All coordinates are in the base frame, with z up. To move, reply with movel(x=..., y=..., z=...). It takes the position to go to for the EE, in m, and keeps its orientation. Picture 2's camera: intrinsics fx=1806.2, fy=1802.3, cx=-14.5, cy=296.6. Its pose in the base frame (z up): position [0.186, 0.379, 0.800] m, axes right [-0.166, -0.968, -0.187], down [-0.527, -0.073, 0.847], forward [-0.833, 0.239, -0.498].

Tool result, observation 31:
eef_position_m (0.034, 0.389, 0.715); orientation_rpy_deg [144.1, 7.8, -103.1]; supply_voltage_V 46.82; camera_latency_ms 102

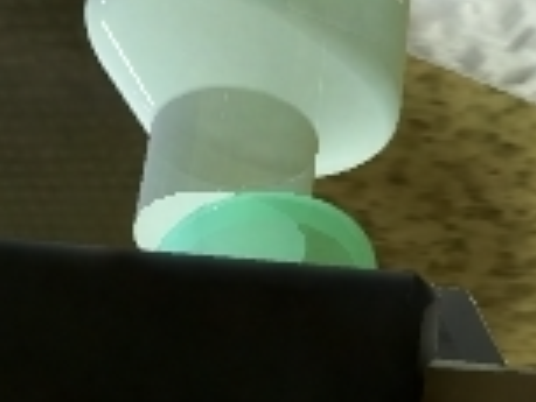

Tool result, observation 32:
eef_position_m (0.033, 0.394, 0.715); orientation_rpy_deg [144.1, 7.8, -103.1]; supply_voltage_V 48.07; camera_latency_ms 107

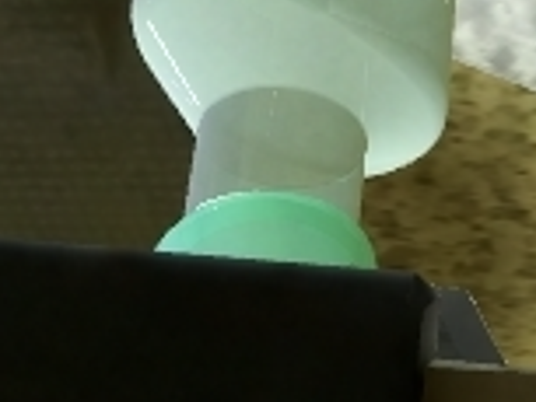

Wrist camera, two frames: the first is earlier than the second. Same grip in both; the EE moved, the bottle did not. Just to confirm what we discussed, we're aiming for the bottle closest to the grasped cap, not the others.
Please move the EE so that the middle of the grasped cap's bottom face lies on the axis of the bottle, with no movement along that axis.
movel(x=0.031, y=0.394, z=0.715)
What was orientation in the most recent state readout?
[144.1, 7.8, -103.1]
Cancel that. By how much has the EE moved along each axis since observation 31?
(-0.001, 0.005, 0.000)
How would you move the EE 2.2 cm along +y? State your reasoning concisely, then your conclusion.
Now at (0.033, 0.394, 0.715)
Move by (0.000, 0.022, 0.000)
x: 0.033 + 0.000 = 0.033
y: 0.394 + 0.022 = 0.416
z: 0.715 + 0.000 = 0.715
Answer: movel(x=0.033, y=0.416, z=0.715)
